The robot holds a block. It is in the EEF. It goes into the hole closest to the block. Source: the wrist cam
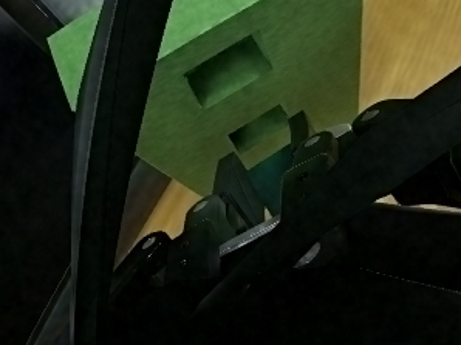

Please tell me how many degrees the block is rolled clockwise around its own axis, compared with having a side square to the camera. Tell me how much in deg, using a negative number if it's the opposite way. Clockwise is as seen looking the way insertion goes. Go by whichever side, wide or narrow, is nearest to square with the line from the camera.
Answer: -3
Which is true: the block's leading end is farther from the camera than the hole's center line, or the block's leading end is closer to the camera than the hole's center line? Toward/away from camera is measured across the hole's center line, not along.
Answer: closer
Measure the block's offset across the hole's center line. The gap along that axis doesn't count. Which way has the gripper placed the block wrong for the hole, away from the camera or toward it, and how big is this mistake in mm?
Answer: Toward the camera, 8.6 mm.
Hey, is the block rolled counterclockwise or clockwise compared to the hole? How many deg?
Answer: counterclockwise, 4 deg
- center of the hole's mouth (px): (260, 129)
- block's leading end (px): (279, 160)
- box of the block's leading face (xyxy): [244, 135, 310, 182]
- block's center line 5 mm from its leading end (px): (286, 170)
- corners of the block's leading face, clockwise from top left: (244, 171), (301, 135), (310, 150), (259, 182)
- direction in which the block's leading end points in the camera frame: [-0.53, -0.76, 0.37]
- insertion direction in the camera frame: [-0.53, -0.76, 0.38]
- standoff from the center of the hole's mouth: 18.4 mm
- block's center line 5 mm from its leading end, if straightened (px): (286, 170)
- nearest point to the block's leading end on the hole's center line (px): (282, 165)
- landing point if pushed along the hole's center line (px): (256, 123)
